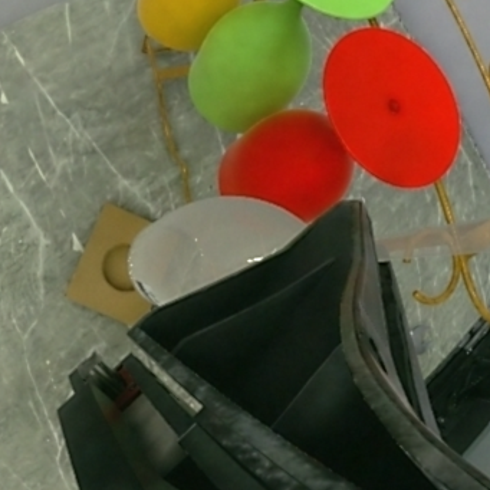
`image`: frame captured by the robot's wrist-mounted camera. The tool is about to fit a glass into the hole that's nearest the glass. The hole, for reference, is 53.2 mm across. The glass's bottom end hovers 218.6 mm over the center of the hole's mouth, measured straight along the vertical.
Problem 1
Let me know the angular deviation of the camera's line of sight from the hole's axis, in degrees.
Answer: 2 deg

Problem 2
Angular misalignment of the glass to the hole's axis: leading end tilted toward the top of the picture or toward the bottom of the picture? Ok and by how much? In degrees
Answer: Down, 1 deg

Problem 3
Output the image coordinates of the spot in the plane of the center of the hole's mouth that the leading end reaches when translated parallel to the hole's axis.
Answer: (139, 266)

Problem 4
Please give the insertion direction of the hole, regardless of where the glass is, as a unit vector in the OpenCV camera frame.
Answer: [-0.26, 0.23, 0.94]

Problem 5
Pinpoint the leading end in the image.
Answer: (167, 263)

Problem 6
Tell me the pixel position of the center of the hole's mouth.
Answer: (126, 267)

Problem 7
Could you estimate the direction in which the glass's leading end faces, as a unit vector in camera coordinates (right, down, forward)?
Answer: [-0.56, 0.22, 0.80]

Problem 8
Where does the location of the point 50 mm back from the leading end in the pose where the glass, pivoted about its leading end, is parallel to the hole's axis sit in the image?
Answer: (182, 261)

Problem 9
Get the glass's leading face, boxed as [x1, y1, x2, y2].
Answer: [127, 221, 203, 306]

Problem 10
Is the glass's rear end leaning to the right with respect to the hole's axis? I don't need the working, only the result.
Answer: Yes

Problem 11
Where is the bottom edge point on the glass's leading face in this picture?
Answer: (167, 306)

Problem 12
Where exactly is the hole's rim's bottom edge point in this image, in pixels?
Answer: (125, 292)
